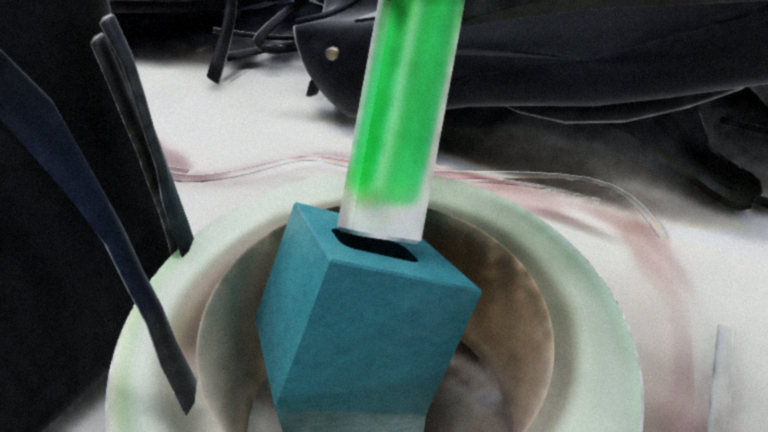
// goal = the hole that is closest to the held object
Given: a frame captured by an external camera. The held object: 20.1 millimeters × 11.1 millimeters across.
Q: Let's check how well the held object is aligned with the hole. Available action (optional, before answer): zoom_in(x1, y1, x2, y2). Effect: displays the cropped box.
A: zoom_in(260, 20, 620, 380)
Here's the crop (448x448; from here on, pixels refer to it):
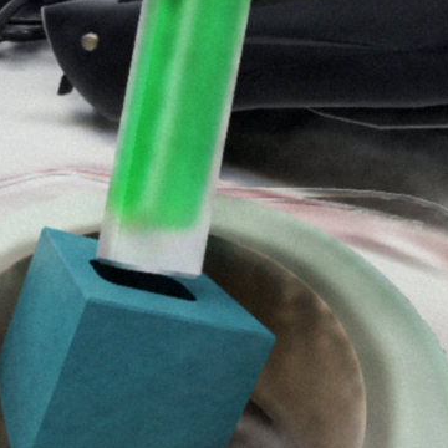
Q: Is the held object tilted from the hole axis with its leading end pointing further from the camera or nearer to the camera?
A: nearer
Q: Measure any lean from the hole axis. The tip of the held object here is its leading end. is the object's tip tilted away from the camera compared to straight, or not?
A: no
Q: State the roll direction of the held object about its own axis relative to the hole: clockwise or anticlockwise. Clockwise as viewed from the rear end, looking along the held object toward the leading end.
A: anticlockwise
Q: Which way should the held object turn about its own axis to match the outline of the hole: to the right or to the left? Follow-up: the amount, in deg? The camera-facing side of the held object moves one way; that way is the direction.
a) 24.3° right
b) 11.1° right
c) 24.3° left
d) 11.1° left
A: d
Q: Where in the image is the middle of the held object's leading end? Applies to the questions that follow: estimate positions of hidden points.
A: (148, 270)
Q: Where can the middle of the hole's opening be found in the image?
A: (143, 280)
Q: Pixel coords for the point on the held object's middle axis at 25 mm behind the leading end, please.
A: (172, 141)
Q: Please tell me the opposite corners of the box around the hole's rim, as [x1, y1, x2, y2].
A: [85, 256, 202, 303]
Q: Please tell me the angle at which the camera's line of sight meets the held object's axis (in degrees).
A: 87.4
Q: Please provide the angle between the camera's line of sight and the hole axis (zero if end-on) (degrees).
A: 74.1
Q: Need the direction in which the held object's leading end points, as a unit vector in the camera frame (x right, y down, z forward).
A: [-0.18, 0.98, 0.00]
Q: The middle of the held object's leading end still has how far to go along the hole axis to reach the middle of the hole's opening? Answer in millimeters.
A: 2 mm
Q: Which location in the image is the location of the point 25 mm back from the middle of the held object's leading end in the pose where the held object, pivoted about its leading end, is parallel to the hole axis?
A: (197, 146)
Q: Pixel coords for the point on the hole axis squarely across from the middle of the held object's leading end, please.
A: (147, 271)
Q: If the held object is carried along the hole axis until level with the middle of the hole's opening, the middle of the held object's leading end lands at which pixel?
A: (144, 279)
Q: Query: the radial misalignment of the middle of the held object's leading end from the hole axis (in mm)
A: 1
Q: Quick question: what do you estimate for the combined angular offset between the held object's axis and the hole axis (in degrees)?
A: 16.4
